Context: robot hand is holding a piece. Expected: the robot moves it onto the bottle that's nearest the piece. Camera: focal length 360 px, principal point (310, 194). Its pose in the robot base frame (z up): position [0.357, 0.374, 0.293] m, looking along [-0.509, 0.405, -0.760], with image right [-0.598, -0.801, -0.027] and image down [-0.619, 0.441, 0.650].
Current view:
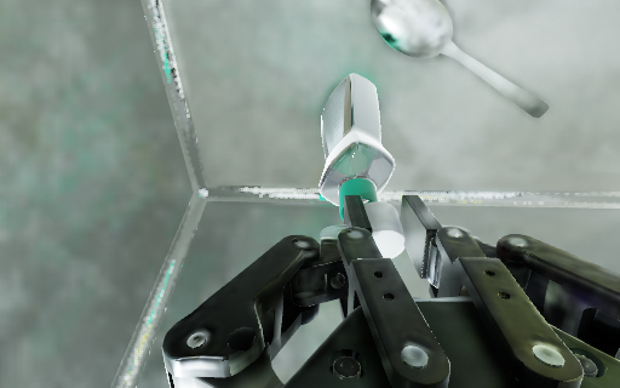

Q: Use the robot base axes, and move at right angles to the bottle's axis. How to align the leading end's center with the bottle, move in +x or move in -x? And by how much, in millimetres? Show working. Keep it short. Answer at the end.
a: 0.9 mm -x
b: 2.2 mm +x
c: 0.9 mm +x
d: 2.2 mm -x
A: Move right ≈ -6.8 mm, along [-0.43, -0.90, 0.00]
Move away from the camera ≈ 0.8 mm, along [-0.90, 0.43, 0.00]
x: -6.8 × -0.43 + 0.8 × -0.9 = 2.2 mm
So: b
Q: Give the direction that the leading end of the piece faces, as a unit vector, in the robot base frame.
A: [0.08, 0.04, -1.00]
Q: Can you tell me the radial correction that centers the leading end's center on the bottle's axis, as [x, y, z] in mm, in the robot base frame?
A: [2.2, 6.5, 0.0]
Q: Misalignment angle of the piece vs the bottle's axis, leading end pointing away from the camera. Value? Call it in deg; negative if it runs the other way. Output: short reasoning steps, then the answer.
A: If it were straight, the piece would be seen about 45° from end-on
It's seen about 48° from end-on
Its back end leans 48 - 45 = 3° away from the camera, so its leading end points towards the camera
So: -3
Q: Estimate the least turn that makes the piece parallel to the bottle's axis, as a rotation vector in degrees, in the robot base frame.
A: [-3, 5, 0]
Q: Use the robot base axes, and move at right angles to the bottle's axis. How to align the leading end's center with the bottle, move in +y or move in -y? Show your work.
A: Move right ≈ -6.8 mm, along [-0.43, -0.90, 0.00]
Move away from the camera ≈ 0.8 mm, along [-0.90, 0.43, 0.00]
y: -6.8 × -0.9 + 0.8 × 0.43 = 6.5 mm
So: +y
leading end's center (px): (374, 218)
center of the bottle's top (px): (359, 212)
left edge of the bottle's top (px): (339, 214)
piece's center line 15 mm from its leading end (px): (380, 242)
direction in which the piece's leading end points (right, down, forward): [-0.06, -0.68, 0.73]
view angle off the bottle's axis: 44°
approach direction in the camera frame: [0.03, -0.65, 0.76]
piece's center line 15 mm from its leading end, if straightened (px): (377, 241)
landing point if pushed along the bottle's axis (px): (372, 209)
